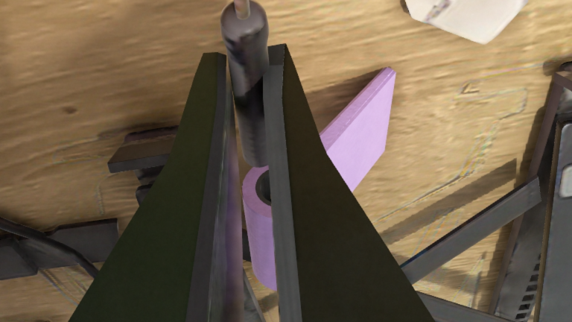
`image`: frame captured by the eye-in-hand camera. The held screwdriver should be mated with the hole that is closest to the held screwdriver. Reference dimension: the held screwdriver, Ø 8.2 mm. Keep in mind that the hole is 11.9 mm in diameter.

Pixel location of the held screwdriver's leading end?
(259, 153)
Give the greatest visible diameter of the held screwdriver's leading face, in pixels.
33
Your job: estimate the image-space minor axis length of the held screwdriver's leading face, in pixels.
30
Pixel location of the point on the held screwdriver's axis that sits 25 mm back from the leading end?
(254, 108)
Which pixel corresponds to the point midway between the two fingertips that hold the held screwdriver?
(253, 96)
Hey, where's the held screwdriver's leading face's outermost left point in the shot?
(242, 155)
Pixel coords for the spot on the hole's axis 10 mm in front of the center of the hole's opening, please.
(280, 163)
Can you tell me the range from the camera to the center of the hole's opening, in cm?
16.3 cm
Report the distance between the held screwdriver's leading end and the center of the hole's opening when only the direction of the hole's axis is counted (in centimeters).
1.8
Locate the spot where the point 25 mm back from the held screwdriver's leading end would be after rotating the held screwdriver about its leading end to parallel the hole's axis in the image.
(251, 78)
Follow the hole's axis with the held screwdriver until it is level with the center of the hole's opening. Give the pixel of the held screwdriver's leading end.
(263, 197)
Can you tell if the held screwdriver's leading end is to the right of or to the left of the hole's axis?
Left
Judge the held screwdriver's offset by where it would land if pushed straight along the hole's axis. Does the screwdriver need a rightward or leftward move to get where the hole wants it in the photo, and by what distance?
Rightward, 5 mm
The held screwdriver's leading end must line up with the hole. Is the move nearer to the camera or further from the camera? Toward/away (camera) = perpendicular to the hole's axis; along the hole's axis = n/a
Further
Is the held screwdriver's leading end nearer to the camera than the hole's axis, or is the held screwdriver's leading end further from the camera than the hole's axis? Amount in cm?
0.3 cm nearer
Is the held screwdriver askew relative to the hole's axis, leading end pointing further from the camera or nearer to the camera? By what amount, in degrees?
19° further
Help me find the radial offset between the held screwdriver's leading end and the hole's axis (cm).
0.6
